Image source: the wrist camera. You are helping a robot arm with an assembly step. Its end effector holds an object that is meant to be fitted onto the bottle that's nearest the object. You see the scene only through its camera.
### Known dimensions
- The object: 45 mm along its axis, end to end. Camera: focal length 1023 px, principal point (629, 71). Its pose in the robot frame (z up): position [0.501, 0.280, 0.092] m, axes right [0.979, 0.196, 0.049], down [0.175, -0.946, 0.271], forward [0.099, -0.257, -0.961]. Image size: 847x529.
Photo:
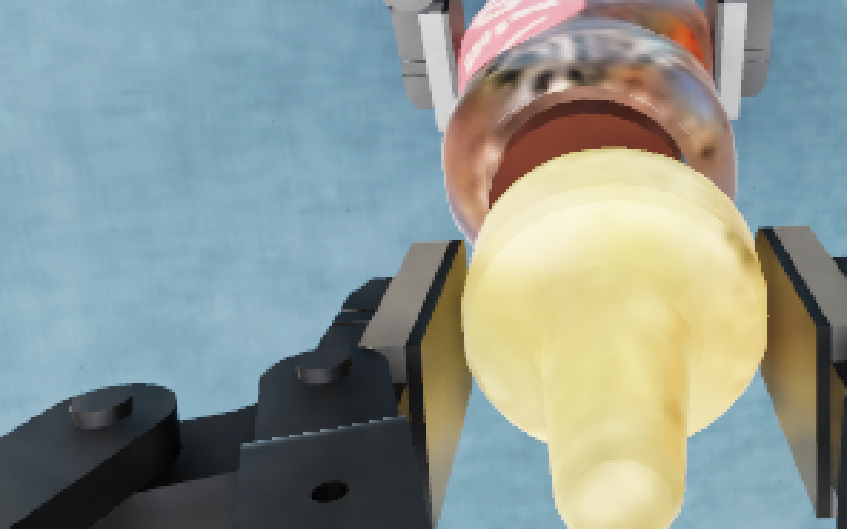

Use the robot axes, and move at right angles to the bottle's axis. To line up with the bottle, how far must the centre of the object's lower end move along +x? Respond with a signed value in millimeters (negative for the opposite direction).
-2
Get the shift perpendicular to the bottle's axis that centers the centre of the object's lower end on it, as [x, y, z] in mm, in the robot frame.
[-2.1, -3.6, 0.0]
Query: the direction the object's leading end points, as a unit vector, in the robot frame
[0.01, 0.03, -1.00]
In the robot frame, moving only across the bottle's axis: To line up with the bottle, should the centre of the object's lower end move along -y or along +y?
-y
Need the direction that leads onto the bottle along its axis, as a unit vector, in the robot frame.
[0.00, 0.00, -1.00]
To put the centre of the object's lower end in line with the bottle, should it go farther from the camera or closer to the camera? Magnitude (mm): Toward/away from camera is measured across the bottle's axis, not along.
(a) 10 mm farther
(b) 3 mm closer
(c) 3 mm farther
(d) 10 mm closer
c
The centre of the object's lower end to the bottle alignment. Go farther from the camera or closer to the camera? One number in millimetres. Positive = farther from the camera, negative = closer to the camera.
+3
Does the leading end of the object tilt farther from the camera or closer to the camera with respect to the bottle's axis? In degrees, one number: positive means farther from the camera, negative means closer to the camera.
-1
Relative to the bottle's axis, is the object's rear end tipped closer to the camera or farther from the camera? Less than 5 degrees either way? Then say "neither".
neither
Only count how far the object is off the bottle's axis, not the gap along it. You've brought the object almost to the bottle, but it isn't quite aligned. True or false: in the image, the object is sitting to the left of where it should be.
False
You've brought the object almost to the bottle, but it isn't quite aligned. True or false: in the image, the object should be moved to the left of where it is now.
True
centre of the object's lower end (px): (613, 278)
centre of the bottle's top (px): (592, 213)
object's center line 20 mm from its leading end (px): (616, 354)
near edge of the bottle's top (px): (586, 114)
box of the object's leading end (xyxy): [471, 144, 756, 401]
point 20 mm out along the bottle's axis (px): (593, 265)
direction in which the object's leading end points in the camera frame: [-0.03, -0.29, 0.96]
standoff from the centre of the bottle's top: 31 mm
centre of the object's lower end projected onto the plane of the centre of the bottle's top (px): (607, 196)
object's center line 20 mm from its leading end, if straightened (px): (619, 351)
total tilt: 2 degrees
